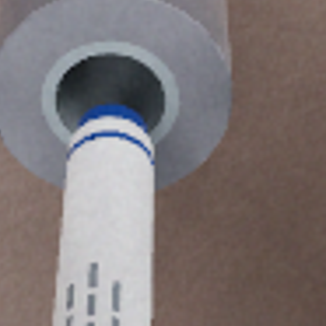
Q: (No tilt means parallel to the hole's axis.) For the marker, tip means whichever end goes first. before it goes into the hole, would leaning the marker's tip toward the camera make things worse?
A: yes
